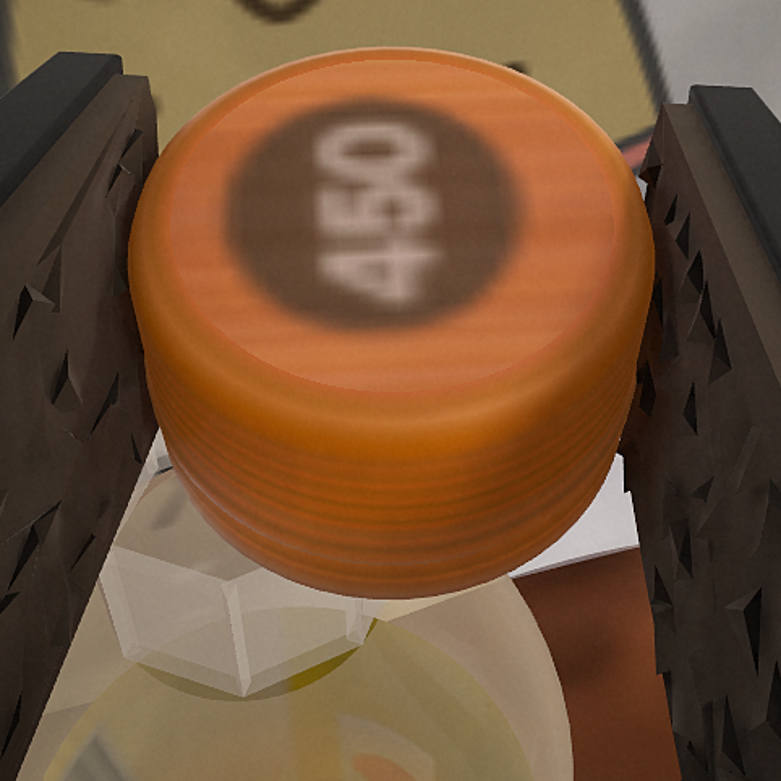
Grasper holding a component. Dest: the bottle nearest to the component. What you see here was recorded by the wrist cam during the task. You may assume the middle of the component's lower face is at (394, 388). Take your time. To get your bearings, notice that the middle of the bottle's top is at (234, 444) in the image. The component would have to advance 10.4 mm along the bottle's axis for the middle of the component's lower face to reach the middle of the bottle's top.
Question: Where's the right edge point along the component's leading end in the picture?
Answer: (617, 370)

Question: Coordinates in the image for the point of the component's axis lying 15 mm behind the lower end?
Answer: (394, 250)

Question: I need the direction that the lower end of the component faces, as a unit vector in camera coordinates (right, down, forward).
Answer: [-0.04, 0.62, 0.79]

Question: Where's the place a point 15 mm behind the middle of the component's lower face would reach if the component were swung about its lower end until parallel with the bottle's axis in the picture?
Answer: (398, 232)

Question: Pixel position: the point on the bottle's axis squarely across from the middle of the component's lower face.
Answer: (222, 356)

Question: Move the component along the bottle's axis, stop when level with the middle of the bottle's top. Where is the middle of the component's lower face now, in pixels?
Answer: (392, 474)

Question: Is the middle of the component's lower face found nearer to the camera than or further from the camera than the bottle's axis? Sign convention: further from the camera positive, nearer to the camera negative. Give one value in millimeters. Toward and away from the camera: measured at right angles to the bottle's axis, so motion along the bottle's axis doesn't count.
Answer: -4

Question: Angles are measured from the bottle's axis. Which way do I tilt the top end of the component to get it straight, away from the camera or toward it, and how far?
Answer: Away from the camera, 5 degrees

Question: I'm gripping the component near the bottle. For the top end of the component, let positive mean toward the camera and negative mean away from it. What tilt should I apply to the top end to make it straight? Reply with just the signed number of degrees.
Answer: -5

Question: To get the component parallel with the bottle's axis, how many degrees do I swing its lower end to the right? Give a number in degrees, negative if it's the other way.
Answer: -1

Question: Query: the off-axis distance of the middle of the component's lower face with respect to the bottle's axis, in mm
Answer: 12 mm
